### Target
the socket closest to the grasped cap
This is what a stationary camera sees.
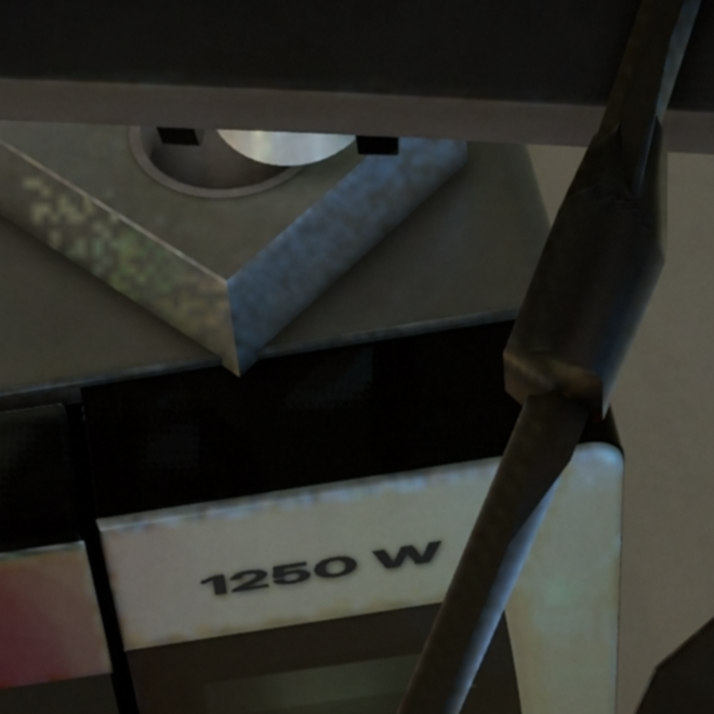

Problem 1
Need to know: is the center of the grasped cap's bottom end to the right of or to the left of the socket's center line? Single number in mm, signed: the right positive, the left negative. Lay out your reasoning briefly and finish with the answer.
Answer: Lower end at (293, 91), socket at (227, 125)
Gap along the axis ≈ 8.8 mm
Pushed straight in, it lands at (296, 128)
Its miss has a component of 68.5 px to the right
Scale that way ≈ 5.73 px/mm
Offset = 68.5 / 5.73 = 12.0 mm
Answer: 12.0

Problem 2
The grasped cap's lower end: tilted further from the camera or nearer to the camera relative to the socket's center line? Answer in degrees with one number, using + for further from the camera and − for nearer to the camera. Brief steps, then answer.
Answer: If it were straight, the grasped cap would be seen about 46° from end-on
It's seen about 30° from end-on
Its top leans 46 - 30 = 16° nearer to the camera, so its lower end points further from the camera
Answer: 16

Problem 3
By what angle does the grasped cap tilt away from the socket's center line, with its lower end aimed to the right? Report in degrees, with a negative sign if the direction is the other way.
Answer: 3

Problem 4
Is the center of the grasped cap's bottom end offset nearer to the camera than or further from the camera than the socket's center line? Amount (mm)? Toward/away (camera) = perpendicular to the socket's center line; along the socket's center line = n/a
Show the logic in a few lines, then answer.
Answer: Lower end at (293, 91), socket at (227, 125)
Gap along the axis ≈ 8.8 mm
Pushed straight in, it lands at (296, 128)
Its miss has a component of 10.9 px nearer to the camera
Scale that way ≈ 4.04 px/mm
Offset = 10.9 / 4.04 = 2.7 mm
Answer: Nearer, 2.7 mm
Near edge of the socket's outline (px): (234, 188)
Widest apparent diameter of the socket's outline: 176 px
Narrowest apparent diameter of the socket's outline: 124 px
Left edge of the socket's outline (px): (140, 135)
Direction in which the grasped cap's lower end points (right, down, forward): [0.17, 0.45, 0.88]
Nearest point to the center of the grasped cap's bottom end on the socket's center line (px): (222, 89)
